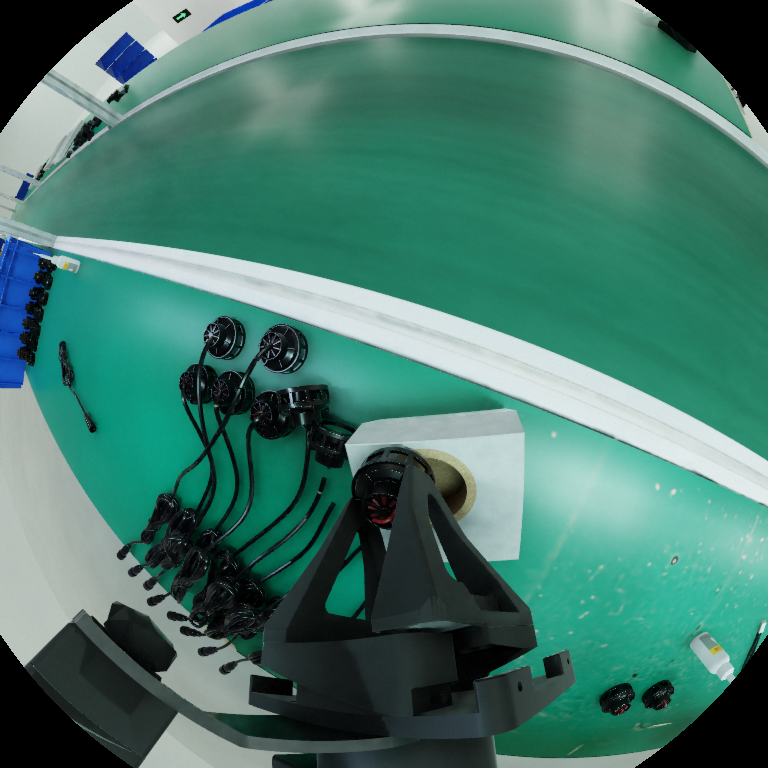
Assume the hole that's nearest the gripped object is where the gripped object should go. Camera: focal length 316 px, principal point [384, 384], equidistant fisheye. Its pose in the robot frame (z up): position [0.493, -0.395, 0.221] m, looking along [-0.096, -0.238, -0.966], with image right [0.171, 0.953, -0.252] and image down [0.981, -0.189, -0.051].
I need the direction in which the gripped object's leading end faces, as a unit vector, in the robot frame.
[-0.34, 0.07, -0.94]
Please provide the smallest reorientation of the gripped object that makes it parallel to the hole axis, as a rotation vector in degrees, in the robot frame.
[0, -1, 0]
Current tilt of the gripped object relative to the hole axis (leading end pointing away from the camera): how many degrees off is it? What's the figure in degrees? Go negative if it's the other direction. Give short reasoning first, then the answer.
Leading end at [397, 479]
30 mm back along its center line: [382, 518]
If it were straight, that would be at [381, 516]
The difference has a component of 1.0 px away from the camera
At about 1.68 px/mm, that's 1.0 / 1.68 = 0.6 mm
Its back end leans asin(0.6 / 30) = 1° that way, so its leading end points towards the camera
So: -1
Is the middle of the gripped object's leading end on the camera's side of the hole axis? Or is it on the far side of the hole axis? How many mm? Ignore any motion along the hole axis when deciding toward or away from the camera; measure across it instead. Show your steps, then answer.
Leading end at [397, 479], hole at [427, 491]
Gap along the axis ≈ 2.6 mm
Pushed straight in, it lands at [398, 476]
Its miss has a component of 5.5 px towards the camera
Scale that way ≈ 1.58 px/mm
Offset = 5.5 / 1.58 = 3.5 mm
So: Camera's side, 3.5 mm
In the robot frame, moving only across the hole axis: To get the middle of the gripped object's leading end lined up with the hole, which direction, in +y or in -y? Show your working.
Move right ≈ 16.6 mm, along [0.44, 0.89, -0.08]
Move away from the camera ≈ 3.5 mm, along [0.84, -0.45, -0.31]
y: 16.6 × 0.89 + 3.5 × -0.45 = 13.2 mm
So: +y
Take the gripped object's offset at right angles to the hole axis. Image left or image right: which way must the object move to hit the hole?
Image right
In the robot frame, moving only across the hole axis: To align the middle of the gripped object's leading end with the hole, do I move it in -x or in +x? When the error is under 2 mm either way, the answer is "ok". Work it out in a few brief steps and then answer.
Move right ≈ 16.6 mm, along [0.44, 0.89, -0.08]
Move away from the camera ≈ 3.5 mm, along [0.84, -0.45, -0.31]
x: 16.6 × 0.44 + 3.5 × 0.84 = 10.2 mm
So: +x
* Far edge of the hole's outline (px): [417, 519]
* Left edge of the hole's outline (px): [389, 480]
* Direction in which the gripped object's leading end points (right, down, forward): [0.24, -0.30, 0.92]
